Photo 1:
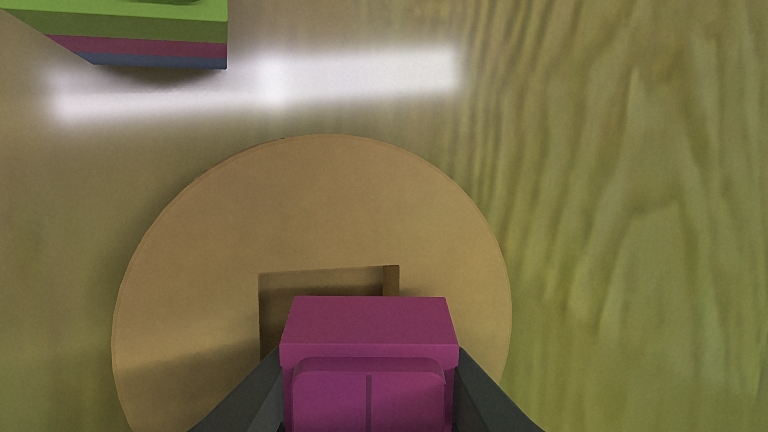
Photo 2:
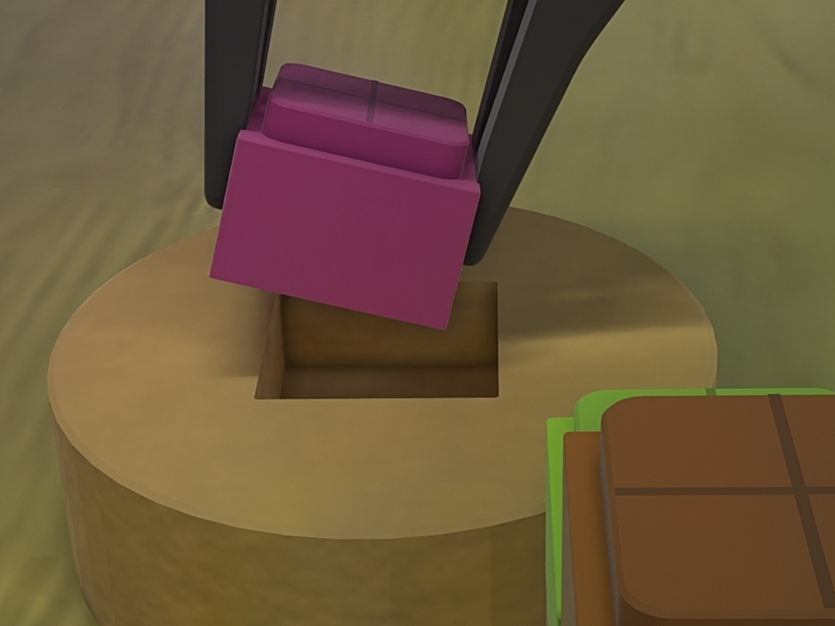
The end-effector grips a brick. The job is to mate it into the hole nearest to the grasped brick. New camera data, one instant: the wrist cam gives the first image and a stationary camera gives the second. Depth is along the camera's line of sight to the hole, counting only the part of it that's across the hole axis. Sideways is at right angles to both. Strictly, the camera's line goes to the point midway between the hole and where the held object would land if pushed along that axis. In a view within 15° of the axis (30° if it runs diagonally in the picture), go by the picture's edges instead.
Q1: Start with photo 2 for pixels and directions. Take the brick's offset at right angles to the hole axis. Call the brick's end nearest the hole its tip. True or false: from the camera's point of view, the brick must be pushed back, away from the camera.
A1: False

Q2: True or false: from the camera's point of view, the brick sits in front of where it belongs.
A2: False

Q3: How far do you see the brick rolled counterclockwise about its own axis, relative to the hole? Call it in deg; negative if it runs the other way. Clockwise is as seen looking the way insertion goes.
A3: 1

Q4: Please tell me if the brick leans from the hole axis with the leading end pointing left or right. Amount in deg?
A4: 15° left

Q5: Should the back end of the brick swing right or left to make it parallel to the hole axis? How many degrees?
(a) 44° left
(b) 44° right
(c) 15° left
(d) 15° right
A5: c

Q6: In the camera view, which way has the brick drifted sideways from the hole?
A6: To the left

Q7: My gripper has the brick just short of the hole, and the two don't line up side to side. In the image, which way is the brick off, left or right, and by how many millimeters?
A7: Left, 6.2 mm

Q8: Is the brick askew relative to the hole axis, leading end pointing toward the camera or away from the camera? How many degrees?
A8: 9° toward

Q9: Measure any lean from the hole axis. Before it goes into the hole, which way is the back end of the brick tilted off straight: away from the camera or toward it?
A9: The back end is tilted 9° away from the camera.

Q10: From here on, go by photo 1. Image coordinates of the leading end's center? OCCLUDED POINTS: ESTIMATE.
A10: (369, 362)

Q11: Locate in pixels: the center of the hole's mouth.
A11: (331, 337)

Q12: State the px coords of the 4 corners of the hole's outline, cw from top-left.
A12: (257, 272), (399, 264), (398, 396), (261, 413)

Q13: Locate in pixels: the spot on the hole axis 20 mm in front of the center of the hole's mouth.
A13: (350, 371)

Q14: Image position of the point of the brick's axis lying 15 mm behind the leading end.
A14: (368, 406)

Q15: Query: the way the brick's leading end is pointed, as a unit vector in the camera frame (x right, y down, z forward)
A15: [-0.02, -0.30, 0.95]

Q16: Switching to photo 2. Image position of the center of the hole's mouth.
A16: (382, 337)

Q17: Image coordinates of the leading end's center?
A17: (334, 266)

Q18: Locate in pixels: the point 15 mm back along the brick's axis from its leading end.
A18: (357, 165)

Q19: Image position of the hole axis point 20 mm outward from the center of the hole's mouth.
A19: (376, 208)

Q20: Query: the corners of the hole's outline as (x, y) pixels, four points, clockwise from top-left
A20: (278, 283), (497, 281), (498, 397), (253, 399)

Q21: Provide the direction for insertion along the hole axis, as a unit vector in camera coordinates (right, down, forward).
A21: [0.03, 0.87, 0.49]

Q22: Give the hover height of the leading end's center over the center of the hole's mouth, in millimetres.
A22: 9.6

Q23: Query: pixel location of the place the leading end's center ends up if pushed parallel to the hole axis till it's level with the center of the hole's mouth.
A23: (337, 327)

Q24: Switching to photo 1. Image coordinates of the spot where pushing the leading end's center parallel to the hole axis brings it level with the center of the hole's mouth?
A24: (359, 347)
